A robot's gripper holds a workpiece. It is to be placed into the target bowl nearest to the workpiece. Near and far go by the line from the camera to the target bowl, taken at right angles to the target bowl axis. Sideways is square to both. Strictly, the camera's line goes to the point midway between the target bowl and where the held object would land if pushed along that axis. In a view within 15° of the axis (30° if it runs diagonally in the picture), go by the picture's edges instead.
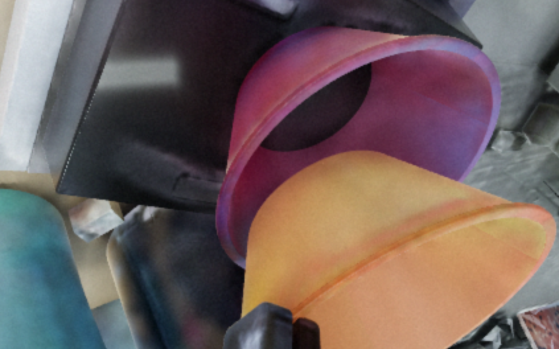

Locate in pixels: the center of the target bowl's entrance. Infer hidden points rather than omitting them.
[364, 180]
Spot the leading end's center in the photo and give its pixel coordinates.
[322, 209]
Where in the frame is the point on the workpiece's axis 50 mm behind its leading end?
[389, 315]
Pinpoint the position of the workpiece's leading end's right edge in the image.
[391, 163]
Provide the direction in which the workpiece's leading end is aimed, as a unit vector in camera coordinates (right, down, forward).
[-0.42, -0.75, 0.51]
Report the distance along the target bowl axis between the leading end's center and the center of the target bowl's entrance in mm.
1 mm
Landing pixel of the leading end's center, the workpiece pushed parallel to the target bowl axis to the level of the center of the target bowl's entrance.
[321, 207]
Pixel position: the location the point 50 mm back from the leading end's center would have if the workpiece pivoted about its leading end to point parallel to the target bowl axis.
[388, 314]
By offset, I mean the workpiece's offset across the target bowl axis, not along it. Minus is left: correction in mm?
20 mm
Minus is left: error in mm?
-20 mm
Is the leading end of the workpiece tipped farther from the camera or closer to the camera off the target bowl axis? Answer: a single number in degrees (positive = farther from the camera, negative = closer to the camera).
-1
